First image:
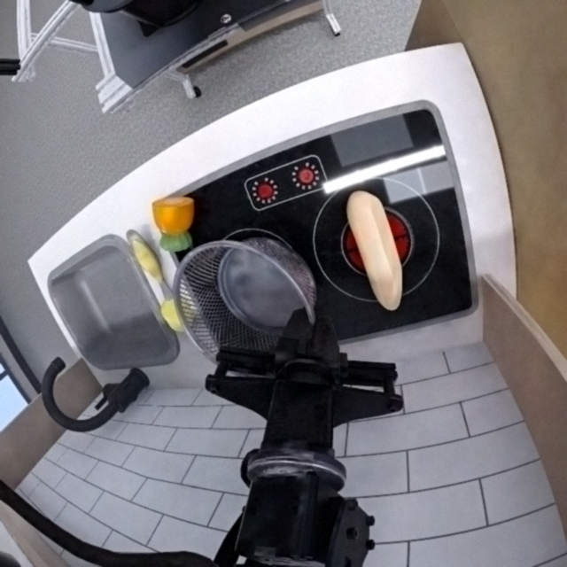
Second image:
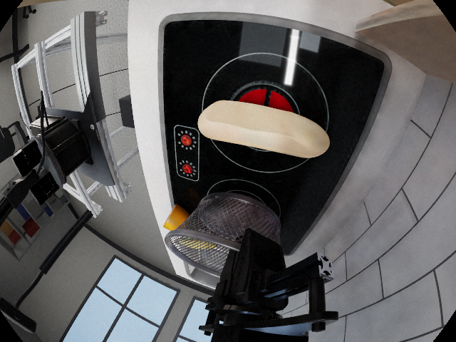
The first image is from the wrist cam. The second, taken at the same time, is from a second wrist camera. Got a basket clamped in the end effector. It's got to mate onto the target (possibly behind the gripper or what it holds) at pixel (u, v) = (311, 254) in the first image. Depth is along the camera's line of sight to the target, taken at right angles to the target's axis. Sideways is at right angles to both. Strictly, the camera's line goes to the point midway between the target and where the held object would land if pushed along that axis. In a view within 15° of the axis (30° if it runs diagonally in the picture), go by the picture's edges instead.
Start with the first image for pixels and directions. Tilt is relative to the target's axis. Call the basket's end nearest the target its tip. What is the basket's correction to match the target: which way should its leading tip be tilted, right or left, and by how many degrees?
Left, 5 degrees

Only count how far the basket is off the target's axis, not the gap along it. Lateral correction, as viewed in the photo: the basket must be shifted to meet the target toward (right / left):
Right

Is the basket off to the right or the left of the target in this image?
The left

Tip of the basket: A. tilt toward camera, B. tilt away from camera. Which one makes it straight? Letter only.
B

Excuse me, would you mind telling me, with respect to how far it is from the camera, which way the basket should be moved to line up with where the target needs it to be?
Nearer the camera
